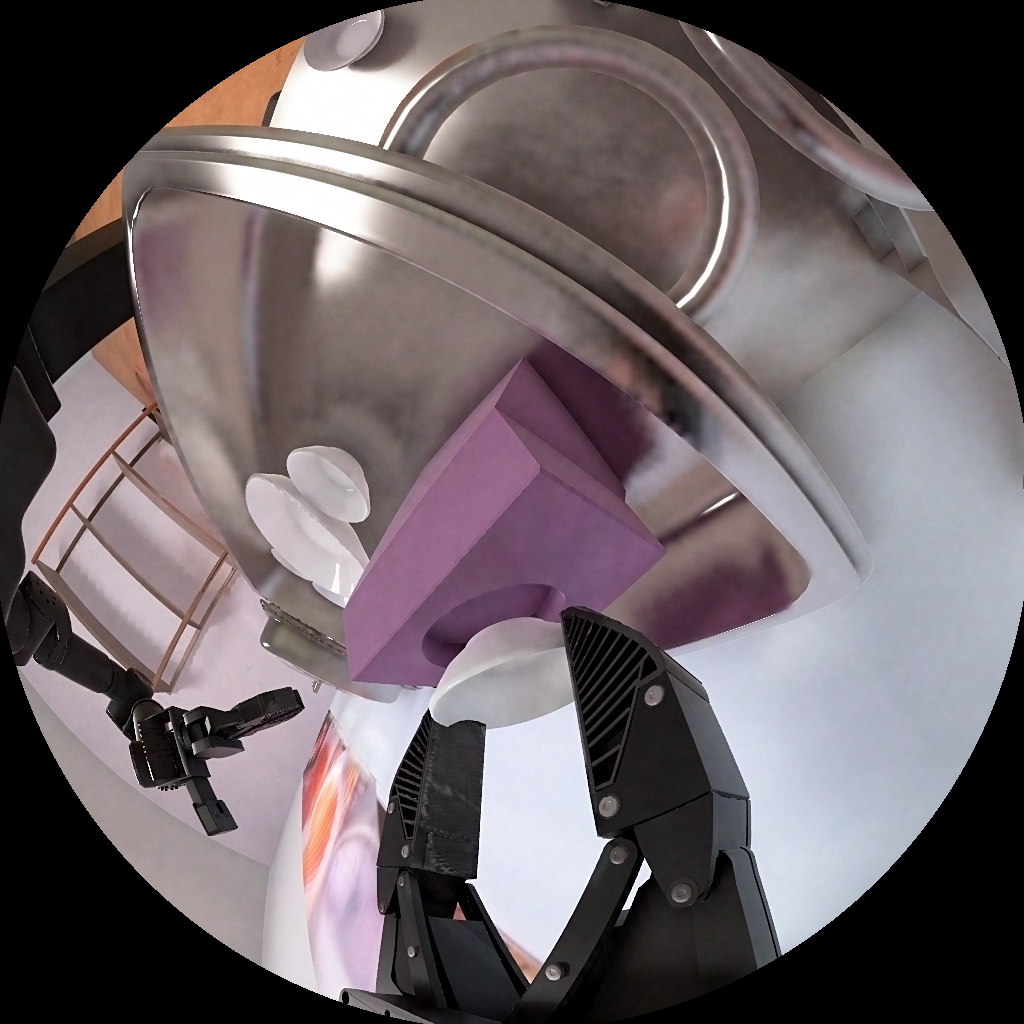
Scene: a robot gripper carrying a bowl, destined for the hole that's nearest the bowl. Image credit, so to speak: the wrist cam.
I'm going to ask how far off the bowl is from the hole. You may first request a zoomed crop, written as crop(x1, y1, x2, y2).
crop(320, 520, 640, 840)
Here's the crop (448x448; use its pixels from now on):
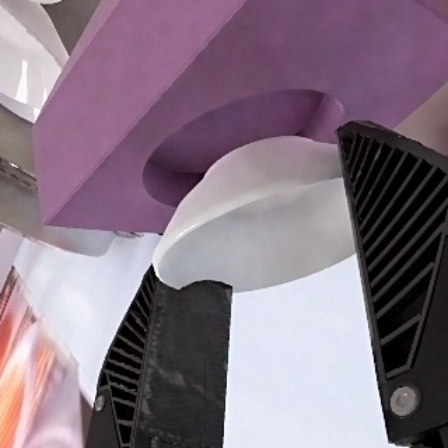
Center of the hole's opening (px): (248, 157)
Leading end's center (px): (263, 172)
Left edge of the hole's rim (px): (149, 194)
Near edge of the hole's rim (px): (224, 104)
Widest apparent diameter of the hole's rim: 214 px
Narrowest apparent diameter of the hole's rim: 98 px
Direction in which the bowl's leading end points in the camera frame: [-0.29, -0.61, 0.74]
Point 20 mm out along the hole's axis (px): (272, 216)
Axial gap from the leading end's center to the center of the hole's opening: 6.7 mm
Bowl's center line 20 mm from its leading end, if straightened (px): (290, 233)
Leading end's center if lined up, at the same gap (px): (255, 176)
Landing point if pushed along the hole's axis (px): (255, 153)
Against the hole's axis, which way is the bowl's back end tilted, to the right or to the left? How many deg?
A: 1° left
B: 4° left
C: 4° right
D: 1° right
B
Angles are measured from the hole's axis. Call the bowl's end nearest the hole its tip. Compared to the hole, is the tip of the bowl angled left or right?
Right.
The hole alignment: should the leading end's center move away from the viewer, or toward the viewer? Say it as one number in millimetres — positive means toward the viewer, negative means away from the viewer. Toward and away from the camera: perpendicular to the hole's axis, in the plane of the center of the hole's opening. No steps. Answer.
-0.6
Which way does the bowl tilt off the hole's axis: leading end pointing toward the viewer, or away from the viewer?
Away
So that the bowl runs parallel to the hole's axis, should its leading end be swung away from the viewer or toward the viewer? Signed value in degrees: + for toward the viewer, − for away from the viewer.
4
